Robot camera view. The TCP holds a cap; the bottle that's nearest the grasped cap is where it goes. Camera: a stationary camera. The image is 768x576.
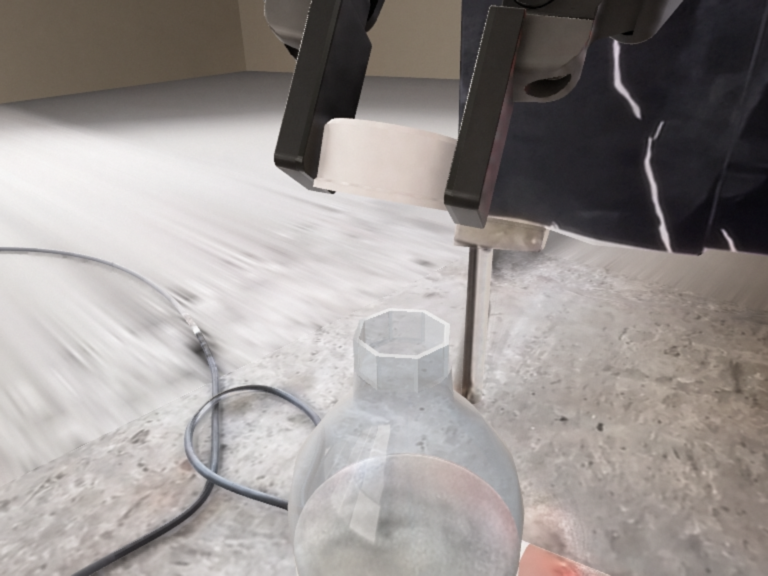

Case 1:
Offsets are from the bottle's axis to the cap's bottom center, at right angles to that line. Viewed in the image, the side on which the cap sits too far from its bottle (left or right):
Left
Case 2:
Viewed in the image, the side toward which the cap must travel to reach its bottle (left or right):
Right
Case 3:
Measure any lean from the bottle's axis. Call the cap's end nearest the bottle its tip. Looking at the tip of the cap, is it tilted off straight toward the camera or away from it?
Toward
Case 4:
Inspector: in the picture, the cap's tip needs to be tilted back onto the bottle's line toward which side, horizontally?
Right
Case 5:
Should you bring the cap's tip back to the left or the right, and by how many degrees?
The right, 10.8°
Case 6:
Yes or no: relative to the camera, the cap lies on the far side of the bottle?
No
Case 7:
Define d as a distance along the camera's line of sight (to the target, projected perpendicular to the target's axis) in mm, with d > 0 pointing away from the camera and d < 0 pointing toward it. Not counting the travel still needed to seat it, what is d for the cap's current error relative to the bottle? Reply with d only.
-8.5
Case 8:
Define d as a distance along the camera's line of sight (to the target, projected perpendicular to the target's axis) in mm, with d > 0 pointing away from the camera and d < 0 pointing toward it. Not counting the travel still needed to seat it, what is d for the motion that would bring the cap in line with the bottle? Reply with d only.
8.5
